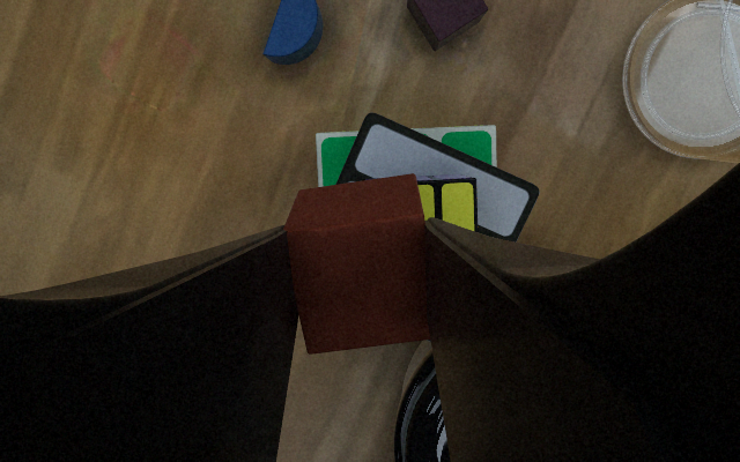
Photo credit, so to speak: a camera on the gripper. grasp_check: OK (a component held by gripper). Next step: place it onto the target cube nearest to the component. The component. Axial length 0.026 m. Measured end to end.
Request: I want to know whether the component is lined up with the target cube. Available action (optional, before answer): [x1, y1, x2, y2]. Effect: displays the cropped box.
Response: [210, 20, 550, 360]
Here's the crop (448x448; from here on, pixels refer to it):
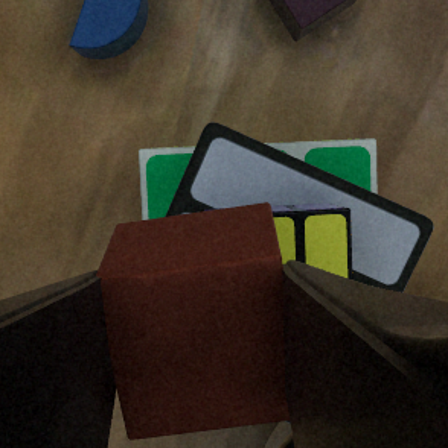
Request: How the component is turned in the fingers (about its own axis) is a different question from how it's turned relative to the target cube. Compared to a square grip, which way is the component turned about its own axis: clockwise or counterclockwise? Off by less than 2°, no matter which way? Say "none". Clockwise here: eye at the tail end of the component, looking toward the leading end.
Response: counterclockwise
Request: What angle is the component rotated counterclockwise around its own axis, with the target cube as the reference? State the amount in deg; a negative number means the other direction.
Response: 5.5
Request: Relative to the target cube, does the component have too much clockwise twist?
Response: No.
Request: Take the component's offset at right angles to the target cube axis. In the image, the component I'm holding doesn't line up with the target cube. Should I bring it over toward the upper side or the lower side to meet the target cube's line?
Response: lower
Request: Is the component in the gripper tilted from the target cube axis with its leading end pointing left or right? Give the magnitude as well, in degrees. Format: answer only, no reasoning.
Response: left, 0.6°
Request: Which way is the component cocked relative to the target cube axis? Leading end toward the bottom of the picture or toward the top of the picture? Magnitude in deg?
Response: up, 14.5°
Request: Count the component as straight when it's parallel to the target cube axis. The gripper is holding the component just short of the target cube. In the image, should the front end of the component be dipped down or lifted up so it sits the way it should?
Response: down
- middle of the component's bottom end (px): [204, 283]
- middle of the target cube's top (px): [276, 289]
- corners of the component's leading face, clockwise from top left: [115, 223], [270, 200], [288, 340], [143, 359]
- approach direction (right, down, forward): [0.02, -0.13, 0.99]
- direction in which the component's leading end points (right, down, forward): [0.01, -0.37, 0.93]
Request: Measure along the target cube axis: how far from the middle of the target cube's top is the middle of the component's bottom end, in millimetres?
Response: Can't tell exactly from nearly end-on: probably 0 to 16 mm. A side view would help.
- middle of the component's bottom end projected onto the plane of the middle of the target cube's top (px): [206, 274]
